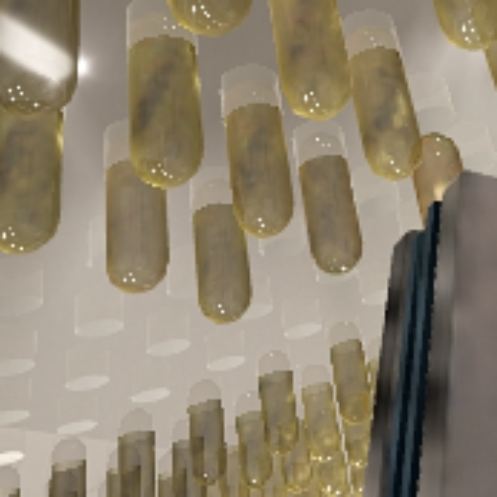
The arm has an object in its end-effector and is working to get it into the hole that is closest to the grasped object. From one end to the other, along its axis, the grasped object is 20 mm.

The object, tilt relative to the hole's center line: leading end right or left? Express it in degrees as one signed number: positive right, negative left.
+1
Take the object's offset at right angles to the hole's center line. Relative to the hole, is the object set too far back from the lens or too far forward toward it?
Too far forward toward the lens, 3.9 mm.
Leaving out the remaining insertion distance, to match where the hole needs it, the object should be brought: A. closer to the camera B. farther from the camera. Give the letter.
B
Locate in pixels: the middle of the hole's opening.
(430, 120)
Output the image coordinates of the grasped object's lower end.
(429, 136)
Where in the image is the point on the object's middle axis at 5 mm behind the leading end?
(438, 173)
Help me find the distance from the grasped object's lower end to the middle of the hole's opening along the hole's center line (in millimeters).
4.4
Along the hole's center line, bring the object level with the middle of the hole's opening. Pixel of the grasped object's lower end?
(421, 105)
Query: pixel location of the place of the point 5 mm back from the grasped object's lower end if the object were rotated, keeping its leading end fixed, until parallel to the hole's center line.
(438, 171)
